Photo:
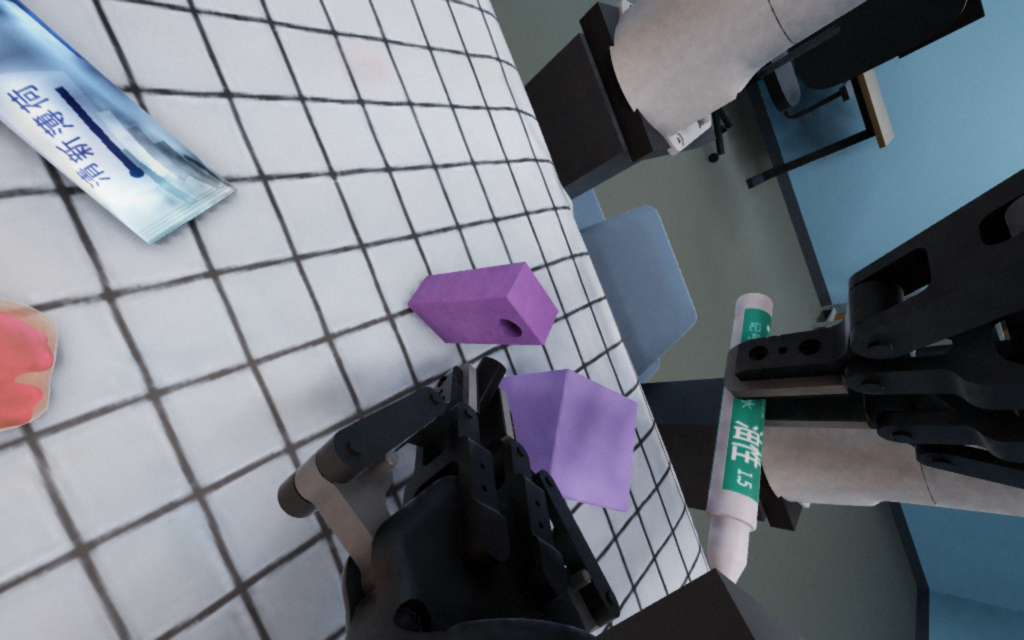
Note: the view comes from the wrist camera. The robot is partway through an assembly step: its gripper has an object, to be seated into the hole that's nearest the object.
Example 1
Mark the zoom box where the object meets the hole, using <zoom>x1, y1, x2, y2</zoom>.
<zoom>460, 310, 570, 420</zoom>
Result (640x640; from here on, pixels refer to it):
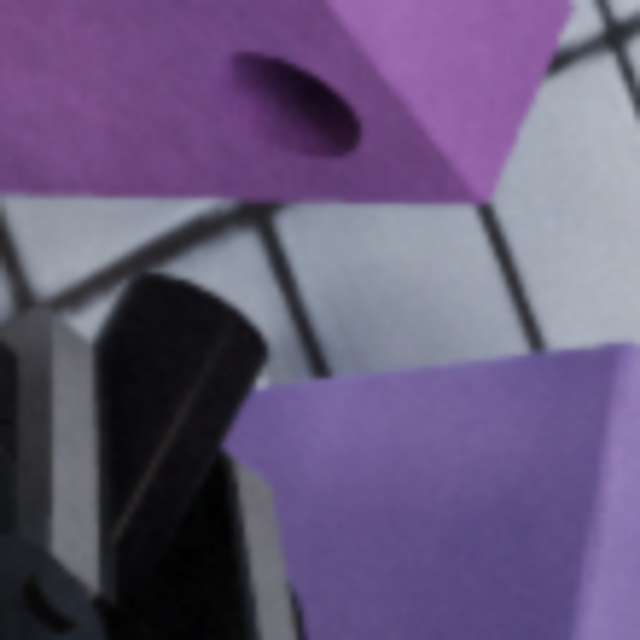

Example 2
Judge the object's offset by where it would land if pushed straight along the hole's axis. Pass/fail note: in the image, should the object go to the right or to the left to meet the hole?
To the left

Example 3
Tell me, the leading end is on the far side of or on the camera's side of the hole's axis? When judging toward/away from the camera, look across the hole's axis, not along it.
far side

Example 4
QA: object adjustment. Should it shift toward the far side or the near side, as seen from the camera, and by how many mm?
Near side, 4 mm

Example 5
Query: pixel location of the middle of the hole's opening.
(282, 106)

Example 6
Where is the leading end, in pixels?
(196, 318)

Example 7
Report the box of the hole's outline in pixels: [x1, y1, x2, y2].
[205, 52, 360, 158]

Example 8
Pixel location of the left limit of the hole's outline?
(206, 68)

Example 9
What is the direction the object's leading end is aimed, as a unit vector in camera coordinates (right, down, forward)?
[0.41, -0.77, 0.49]

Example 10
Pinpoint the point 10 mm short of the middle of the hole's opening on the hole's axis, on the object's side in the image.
(239, 191)

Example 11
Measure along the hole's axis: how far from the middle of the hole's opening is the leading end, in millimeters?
21 mm

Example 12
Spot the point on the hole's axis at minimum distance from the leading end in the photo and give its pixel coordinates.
(188, 293)

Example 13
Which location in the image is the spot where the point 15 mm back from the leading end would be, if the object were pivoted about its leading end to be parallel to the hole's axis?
(125, 460)

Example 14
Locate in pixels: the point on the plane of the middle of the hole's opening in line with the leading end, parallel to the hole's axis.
(288, 134)
